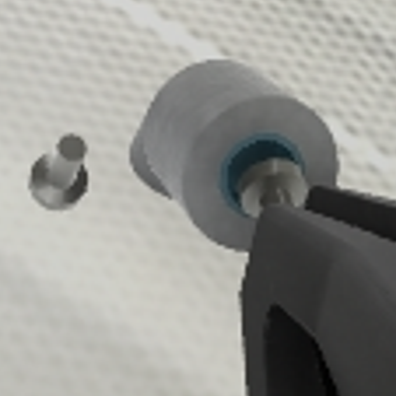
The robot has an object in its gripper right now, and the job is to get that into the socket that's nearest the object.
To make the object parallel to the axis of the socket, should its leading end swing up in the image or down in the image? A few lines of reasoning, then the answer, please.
Leading end at (269, 182)
10 mm back along its center line: (289, 239)
If it were straight, that would be at (298, 209)
The difference has a component of 32.8 px down in the image
At about 7.38 px/mm, that's 32.8 / 7.38 = 4.4 mm
Its tail end leans asin(4.4 / 10) = 26° that way, so its leading end points up in the image
Answer: down

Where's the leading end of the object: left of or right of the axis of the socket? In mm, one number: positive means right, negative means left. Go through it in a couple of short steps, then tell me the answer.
Leading end at (269, 182), socket at (262, 176)
Gap along the axis ≈ 2.3 mm
Pushed straight in, it lands at (263, 177)
Its miss has a component of 1.5 px right
Scale that way ≈ 6.96 px/mm
Offset = 1.5 / 6.96 = 0.2 mm
Answer: 0.2

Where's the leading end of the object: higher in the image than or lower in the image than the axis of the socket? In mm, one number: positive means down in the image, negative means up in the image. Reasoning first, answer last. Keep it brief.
Leading end at (269, 182), socket at (262, 176)
Gap along the axis ≈ 2.3 mm
Pushed straight in, it lands at (263, 177)
Its miss has a component of 1.1 px down in the image
Scale that way ≈ 6.93 px/mm
Offset = 1.1 / 6.93 = 0.2 mm
Answer: 0.2

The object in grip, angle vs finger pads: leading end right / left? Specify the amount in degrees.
Unclear from this view: probably between 26° left and 10° right. A closer look or another angle would help.

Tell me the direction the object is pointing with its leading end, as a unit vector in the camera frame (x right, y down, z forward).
[-0.13, -0.65, 0.75]

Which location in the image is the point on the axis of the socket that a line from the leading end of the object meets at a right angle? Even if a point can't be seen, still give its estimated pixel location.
(268, 181)
